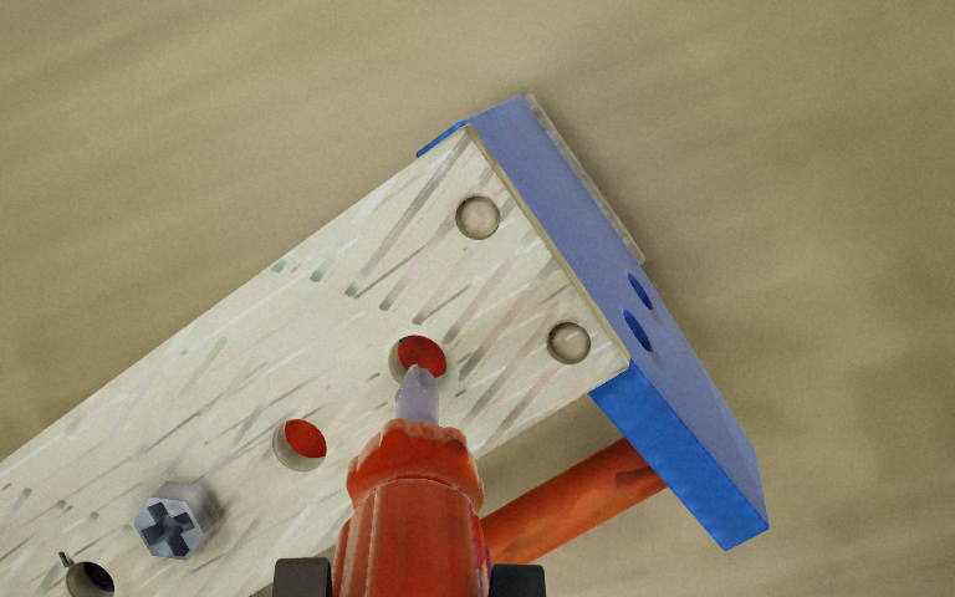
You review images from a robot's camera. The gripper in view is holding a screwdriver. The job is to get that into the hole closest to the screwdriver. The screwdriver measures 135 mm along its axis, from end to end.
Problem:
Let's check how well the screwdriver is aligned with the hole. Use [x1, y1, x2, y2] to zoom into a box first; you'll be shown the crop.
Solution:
[330, 320, 470, 460]
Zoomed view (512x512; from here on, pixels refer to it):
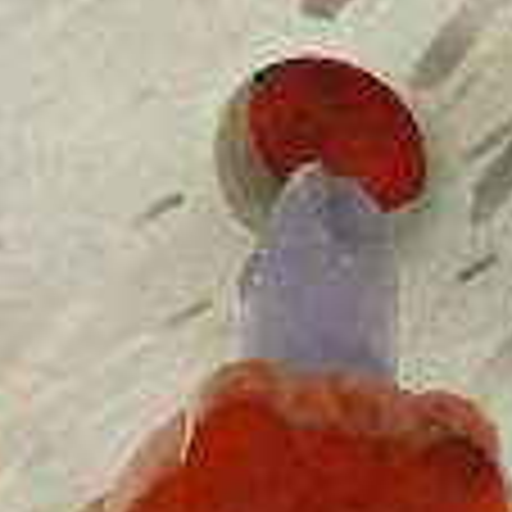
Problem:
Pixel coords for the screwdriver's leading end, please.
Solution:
(320, 195)
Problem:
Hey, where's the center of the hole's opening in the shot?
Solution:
(318, 159)
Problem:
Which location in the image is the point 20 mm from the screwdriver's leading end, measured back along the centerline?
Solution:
(319, 311)
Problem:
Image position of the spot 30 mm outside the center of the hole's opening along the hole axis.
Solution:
(202, 314)
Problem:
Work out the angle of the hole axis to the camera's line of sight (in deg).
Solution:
23
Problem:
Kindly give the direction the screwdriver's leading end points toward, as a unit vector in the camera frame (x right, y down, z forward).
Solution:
[-0.05, -0.28, 0.96]
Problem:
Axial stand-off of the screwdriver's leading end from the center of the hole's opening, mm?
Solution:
8.7 mm
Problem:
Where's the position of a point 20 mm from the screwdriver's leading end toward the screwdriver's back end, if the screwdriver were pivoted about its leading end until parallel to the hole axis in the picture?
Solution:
(243, 301)
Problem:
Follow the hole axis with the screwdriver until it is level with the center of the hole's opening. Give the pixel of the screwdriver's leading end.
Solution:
(350, 154)
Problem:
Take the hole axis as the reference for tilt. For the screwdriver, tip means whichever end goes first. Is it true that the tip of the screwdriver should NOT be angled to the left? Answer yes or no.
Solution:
yes
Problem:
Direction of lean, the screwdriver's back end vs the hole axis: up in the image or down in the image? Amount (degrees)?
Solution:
2° down
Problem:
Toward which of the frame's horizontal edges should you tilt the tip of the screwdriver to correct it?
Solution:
Toward the bottom edge
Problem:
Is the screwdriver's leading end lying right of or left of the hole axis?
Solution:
right
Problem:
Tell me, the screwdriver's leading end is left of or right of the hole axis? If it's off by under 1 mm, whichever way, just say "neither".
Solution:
right
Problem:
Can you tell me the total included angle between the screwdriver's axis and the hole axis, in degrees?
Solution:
13
